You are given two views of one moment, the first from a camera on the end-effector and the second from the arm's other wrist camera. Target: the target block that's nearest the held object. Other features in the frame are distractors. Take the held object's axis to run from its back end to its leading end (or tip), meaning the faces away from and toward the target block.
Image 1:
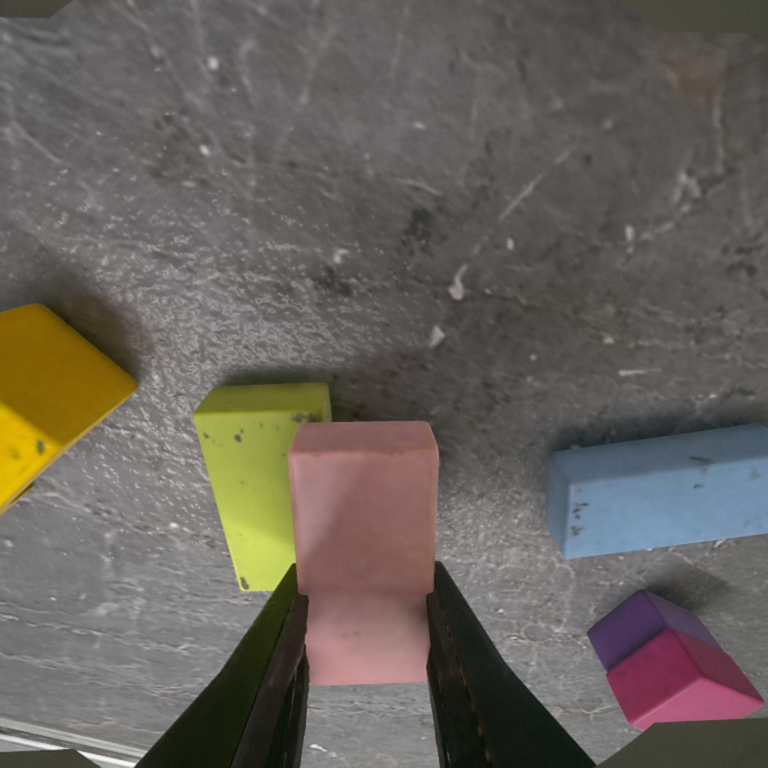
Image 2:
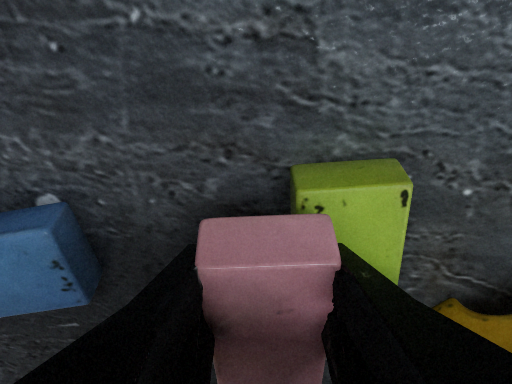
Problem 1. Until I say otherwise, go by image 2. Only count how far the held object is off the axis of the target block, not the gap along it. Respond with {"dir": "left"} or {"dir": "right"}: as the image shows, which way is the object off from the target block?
{"dir": "left"}

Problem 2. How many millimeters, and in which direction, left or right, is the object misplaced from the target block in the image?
23.3 mm, left

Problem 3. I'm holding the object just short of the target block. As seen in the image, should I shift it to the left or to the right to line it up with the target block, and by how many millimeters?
To the right, 23.3 mm

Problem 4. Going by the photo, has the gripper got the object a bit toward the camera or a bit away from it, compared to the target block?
A bit toward the camera, 5.0 mm.

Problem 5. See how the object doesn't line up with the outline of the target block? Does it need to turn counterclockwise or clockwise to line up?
counterclockwise

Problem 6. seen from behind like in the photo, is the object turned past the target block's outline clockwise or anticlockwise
clockwise

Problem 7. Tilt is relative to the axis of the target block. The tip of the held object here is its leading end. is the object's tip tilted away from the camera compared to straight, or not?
no

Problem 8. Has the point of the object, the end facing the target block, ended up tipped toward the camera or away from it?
Toward the camera
